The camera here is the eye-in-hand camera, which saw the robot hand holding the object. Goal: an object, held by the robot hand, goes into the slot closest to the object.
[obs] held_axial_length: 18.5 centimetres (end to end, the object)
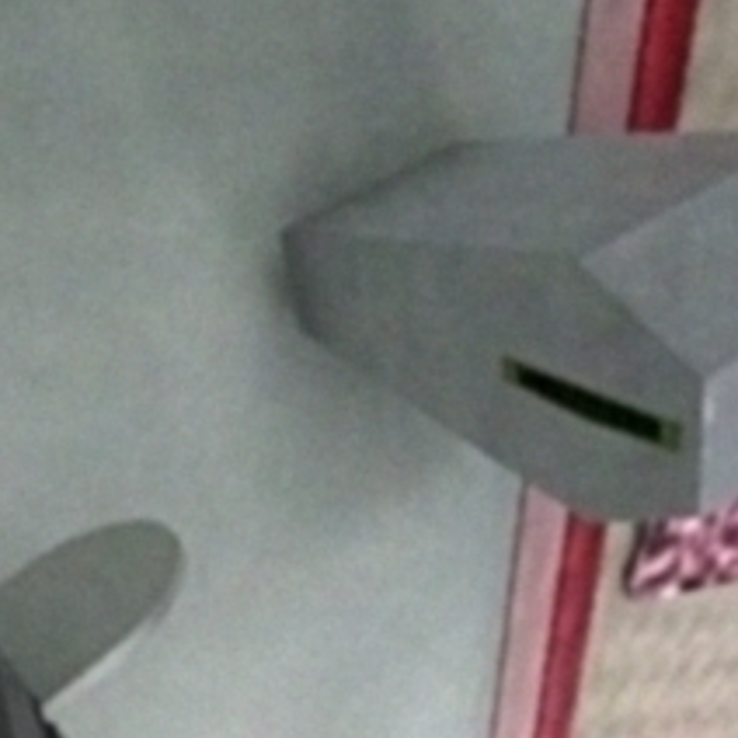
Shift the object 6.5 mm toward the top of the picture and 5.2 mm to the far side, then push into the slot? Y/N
No. That move goes the wrong way. Tilt the object's tail end 8° toward the top of the picture and 3° to the near side, pivoting on its leading end. Move the object 6.5 mm toward the bottom of the picture and 5.2 mm to the far side. Then push it straight in.
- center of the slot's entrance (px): (583, 403)
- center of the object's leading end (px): (173, 535)
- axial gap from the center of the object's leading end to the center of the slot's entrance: 35.1 mm
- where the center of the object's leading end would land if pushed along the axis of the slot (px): (577, 307)
